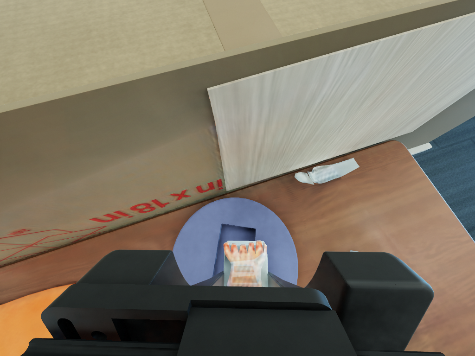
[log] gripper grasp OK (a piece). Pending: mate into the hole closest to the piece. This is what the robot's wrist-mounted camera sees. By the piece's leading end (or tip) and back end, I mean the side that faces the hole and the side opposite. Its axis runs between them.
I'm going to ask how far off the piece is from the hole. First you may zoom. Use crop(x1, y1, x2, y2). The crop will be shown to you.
crop(150, 176, 330, 356)
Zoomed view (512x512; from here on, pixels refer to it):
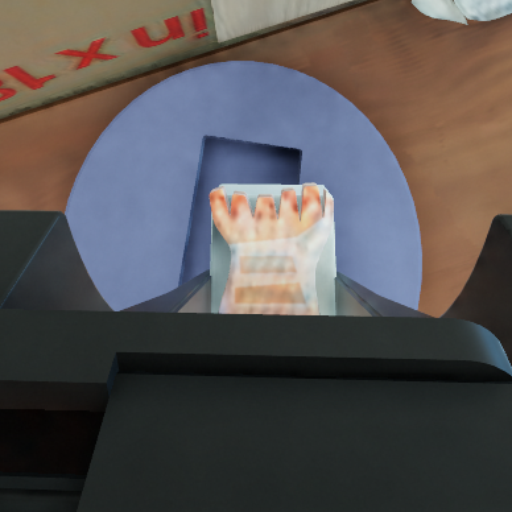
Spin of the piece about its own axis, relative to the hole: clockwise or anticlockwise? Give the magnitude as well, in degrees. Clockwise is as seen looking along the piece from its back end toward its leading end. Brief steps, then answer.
Across its leading end, its midline runs from x=217, y=291 to x=328, y=293
Matched to the hole, that would run from x=217, y=283 to x=328, y=301
So it's rolled about 8° anticlockwise
Answer: 8 degrees anticlockwise
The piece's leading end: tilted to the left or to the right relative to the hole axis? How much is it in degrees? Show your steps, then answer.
Leading end at x=272, y=292
10 mm back along its center line: x=272, y=304
If it were straight, that would be at x=273, y=302
The difference has a component of 0.9 px to the left
At about 3.24 px/mm, that's 0.9 / 3.24 = 0.3 mm
Its back end leans asin(0.3 / 10) = 2° that way, so its leading end points to the right
Answer: 2 degrees right
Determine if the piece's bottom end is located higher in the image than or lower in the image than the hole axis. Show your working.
Leading end at x=272, y=292, hole at x=239, y=239
Gap along the axis ≈ 17.0 mm
Pushed straight in, it lands at x=270, y=278
Its miss has a component of 39.0 px toward the bottom of the picture
Scale that way ≈ 3.04 px/mm
Offset = 39.0 / 3.04 = 12.8 mm
Answer: lower
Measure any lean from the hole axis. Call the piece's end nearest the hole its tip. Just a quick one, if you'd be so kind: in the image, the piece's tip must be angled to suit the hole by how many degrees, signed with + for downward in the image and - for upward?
+5°
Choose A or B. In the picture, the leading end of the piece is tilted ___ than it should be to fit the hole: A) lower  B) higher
B
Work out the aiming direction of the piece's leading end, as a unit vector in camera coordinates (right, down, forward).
[0.04, 0.23, 0.97]
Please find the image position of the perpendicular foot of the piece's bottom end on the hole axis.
x=238, y=248
